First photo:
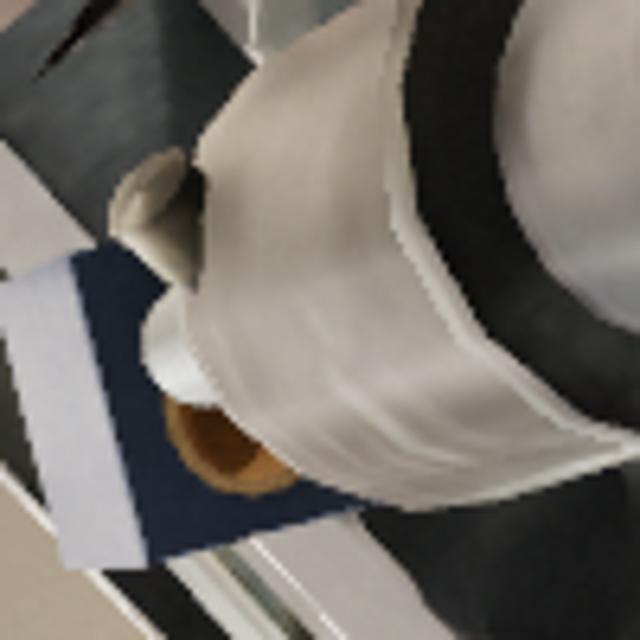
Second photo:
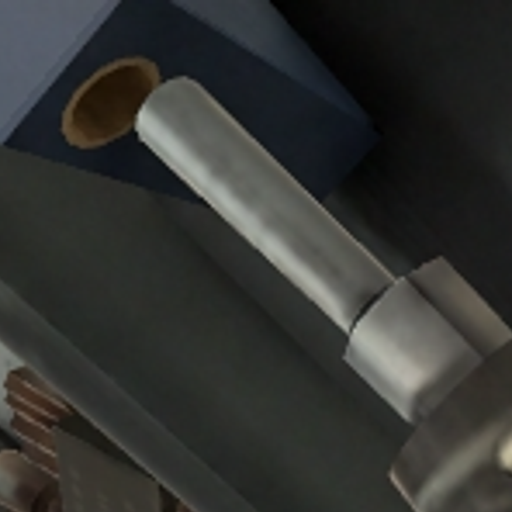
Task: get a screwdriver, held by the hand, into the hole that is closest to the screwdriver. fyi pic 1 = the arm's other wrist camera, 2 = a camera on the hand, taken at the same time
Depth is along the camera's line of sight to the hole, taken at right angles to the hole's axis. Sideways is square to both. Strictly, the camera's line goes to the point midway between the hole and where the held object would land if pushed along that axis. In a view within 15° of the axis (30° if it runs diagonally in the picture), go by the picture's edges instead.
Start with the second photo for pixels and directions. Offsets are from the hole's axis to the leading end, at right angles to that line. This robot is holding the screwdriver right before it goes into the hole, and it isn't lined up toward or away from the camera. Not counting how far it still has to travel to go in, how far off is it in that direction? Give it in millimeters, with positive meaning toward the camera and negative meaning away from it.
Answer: +4.1 mm
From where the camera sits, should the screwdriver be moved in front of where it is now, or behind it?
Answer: behind
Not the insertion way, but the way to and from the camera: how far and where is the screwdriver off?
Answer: 4.1 mm too close to the camera
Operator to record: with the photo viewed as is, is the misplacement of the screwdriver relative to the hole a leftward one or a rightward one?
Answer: Rightward
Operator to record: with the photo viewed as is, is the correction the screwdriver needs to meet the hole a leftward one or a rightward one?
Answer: Leftward
